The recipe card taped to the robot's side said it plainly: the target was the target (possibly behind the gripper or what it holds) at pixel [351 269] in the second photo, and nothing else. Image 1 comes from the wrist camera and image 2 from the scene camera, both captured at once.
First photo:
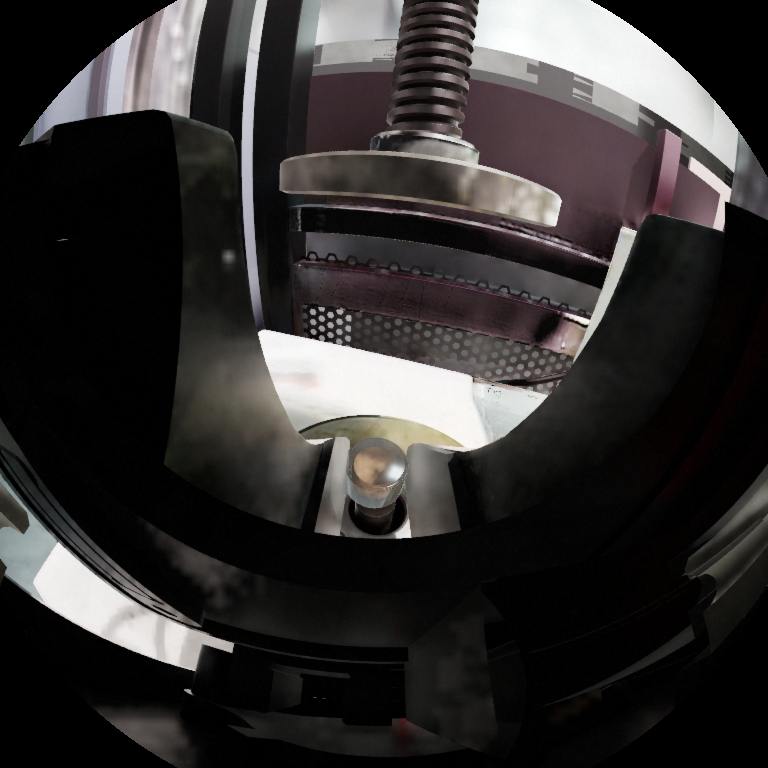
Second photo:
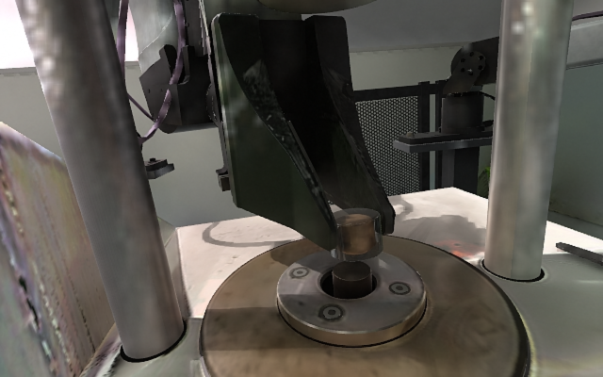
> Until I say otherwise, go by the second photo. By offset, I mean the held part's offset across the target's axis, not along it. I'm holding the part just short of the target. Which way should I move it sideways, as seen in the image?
Left.

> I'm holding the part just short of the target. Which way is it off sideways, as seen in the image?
Right.

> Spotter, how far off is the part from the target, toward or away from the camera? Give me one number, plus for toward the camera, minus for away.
+1.0 mm

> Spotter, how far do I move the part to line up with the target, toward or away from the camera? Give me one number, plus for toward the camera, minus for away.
-1.0 mm

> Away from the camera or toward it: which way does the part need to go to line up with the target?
away

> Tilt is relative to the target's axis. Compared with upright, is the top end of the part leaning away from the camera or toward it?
away

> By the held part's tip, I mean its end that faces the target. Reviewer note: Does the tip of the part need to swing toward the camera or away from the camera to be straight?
The tip needs to swing 4° away from the camera.

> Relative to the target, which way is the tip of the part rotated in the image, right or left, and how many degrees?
Right, 3 degrees

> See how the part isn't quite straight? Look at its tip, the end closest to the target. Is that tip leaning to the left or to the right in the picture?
Right

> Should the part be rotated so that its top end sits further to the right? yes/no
yes
